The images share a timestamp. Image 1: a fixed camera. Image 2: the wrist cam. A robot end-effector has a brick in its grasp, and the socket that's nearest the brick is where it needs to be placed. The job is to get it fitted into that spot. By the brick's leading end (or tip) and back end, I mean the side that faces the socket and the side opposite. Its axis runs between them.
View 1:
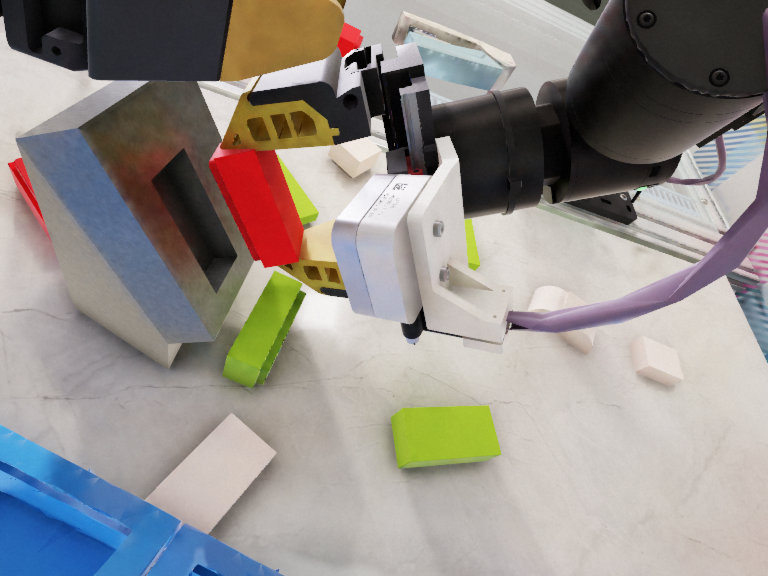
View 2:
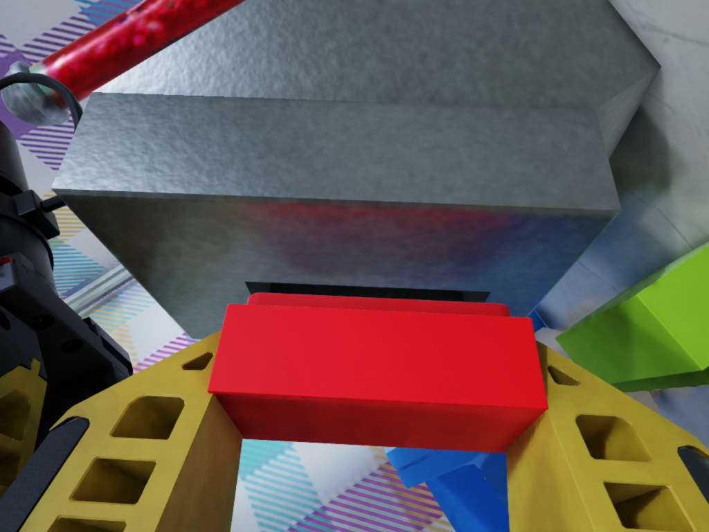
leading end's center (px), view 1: (238, 204)
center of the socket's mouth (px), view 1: (200, 223)
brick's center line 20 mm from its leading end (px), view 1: (275, 197)
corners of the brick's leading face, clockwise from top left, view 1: (220, 140), (263, 236), (255, 263), (207, 163)
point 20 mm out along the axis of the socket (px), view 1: (237, 219)
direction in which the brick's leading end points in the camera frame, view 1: [-0.98, 0.17, 0.09]
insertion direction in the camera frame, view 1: [-0.98, 0.08, 0.19]
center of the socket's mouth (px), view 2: (365, 310)
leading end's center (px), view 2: (375, 325)
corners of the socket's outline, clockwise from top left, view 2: (244, 281), (491, 291), (465, 333), (265, 324)
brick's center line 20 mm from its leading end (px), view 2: (373, 407)
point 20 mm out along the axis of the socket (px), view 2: (363, 378)
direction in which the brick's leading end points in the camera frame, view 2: [0.05, -0.81, 0.58]
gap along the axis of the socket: 12 mm
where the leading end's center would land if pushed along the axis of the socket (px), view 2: (377, 281)
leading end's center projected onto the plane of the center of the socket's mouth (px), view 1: (217, 207)
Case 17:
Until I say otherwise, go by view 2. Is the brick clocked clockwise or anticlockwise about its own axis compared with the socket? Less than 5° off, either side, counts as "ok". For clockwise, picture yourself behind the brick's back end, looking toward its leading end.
ok
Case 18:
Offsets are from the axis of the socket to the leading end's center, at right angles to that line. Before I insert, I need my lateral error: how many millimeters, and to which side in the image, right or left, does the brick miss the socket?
3 mm, right
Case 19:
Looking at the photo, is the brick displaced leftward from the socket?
No
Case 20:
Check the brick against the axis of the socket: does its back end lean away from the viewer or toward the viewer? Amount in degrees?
toward, 8°
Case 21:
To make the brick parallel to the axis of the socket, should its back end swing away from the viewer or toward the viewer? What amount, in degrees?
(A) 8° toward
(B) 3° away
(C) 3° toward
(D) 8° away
D
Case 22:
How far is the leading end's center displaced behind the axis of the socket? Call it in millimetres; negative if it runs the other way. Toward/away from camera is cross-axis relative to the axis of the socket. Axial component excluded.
-20
